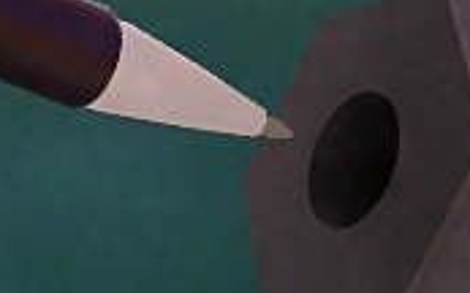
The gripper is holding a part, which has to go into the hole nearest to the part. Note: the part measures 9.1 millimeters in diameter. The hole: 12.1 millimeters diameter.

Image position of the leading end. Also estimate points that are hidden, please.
(290, 134)
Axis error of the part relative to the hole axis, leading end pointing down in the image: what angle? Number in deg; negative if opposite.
0.0
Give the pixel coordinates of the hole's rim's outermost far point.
(314, 145)
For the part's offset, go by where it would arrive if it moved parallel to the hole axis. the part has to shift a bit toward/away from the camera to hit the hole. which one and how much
toward, 7.2 mm
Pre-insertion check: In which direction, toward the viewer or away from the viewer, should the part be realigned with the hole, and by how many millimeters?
Toward the viewer, 7.2 mm
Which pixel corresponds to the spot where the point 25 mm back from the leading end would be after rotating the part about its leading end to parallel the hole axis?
(43, 41)
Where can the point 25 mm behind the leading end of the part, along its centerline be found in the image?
(44, 41)
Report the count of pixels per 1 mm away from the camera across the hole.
6.8
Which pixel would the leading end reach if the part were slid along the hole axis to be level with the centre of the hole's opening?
(308, 141)
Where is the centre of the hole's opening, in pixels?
(352, 159)
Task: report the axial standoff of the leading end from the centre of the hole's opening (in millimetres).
1.9 mm
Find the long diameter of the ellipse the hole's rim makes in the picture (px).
144 px
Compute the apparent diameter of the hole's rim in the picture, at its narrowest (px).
82 px
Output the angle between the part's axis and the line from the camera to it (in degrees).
58.2°
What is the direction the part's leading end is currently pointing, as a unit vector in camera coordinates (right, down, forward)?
[0.89, 0.35, 0.29]
